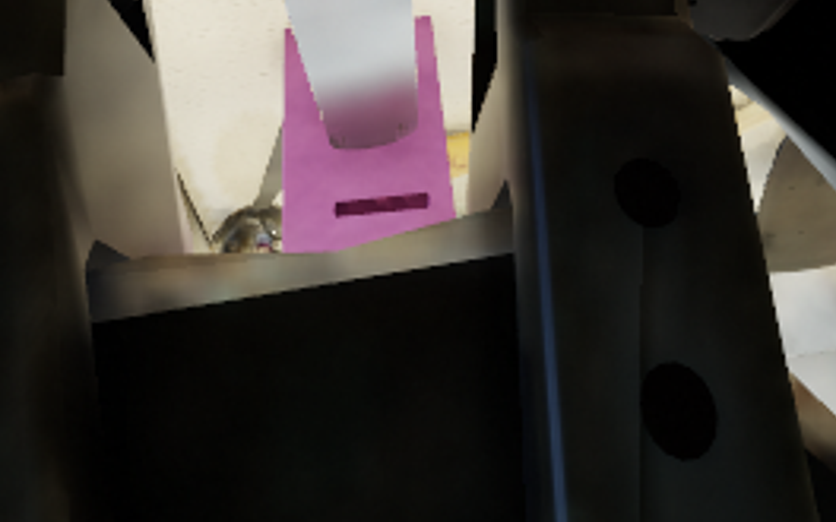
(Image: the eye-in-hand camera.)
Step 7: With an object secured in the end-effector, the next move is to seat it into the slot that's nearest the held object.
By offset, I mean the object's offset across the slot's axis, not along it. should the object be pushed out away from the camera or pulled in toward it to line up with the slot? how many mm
pulled in toward the camera, 13 mm
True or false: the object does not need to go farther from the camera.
True
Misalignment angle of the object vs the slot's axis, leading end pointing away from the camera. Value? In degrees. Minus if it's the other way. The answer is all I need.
0
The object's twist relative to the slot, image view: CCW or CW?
CCW
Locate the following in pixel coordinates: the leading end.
(375, 145)
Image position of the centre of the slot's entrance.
(382, 204)
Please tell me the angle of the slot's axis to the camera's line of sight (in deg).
14°
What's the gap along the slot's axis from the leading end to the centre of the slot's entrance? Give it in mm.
Unclear when looking along the axis: probably 4 to 32 mm. A side view would help.
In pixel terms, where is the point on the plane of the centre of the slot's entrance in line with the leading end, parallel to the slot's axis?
(376, 165)
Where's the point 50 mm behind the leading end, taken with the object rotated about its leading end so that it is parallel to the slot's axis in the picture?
(371, 83)
